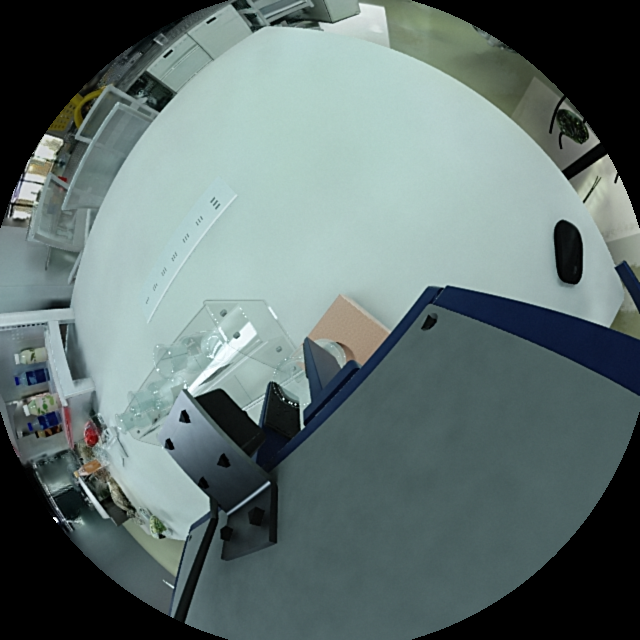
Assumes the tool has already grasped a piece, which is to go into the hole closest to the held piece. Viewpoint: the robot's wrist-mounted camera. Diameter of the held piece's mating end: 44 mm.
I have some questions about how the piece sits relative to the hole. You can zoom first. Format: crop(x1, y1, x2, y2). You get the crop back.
crop(270, 290, 390, 410)
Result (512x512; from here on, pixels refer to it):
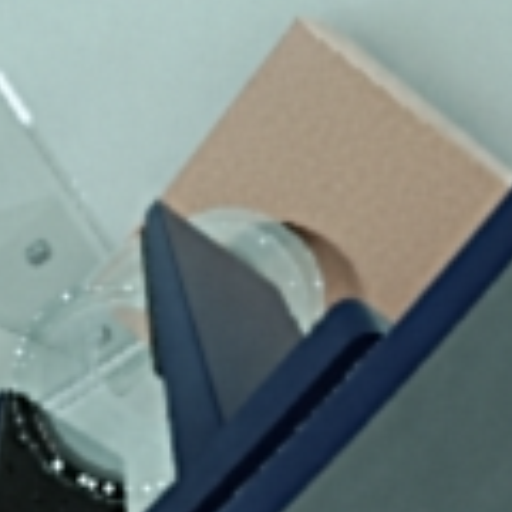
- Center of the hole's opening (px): (280, 307)
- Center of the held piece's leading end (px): (235, 298)
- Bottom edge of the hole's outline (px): (278, 390)
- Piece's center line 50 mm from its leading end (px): (181, 341)
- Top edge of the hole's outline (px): (281, 221)
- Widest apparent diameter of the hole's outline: 173 px
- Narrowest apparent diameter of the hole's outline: 162 px
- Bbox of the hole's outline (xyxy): [196, 221, 367, 390]
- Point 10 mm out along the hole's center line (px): (272, 317)
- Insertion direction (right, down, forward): [0.27, -0.07, 0.96]
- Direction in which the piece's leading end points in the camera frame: [0.23, 0.00, 0.97]
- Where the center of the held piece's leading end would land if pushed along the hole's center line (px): (254, 279)
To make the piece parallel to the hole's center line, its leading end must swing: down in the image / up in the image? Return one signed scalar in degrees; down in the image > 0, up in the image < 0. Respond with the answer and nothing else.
-5
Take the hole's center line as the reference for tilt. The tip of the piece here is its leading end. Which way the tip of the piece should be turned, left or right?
It should be turned to the right.
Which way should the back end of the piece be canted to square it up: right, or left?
It should be canted left.
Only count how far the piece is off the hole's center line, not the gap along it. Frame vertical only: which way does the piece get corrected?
Toward the bottom
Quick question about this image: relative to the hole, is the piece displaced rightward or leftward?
It's displaced leftward.
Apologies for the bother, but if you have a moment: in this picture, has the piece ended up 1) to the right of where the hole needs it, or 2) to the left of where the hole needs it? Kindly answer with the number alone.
2
